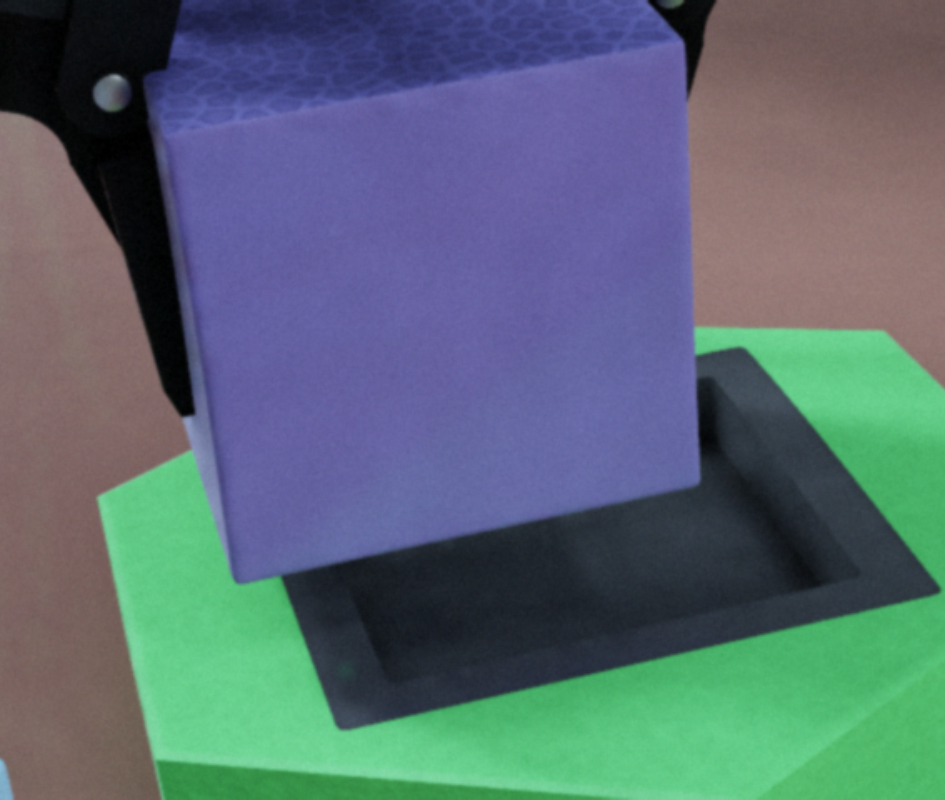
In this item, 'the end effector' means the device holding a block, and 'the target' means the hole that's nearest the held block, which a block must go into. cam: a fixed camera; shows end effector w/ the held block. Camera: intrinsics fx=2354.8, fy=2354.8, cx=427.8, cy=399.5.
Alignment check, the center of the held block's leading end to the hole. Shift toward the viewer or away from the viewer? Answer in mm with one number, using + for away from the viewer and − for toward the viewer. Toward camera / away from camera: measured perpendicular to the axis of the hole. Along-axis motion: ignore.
0
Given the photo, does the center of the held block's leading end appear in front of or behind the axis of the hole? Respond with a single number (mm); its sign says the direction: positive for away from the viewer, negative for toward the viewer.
0
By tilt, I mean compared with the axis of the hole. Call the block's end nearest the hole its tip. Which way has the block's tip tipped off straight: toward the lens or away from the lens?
Away from the lens, by 4°.
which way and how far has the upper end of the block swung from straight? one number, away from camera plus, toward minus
-4°
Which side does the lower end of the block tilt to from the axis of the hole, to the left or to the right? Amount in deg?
left, 1°
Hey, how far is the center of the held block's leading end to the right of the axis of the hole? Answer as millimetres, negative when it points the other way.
-18
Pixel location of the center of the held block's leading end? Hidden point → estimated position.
(421, 421)
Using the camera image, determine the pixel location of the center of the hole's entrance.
(565, 514)
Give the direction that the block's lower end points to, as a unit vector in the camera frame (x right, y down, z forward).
[0.10, 0.86, 0.50]
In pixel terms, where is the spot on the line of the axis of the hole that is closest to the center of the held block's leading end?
(553, 404)
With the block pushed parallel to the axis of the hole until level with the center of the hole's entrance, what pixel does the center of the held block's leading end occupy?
(435, 531)
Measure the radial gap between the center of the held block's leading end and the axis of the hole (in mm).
18 mm
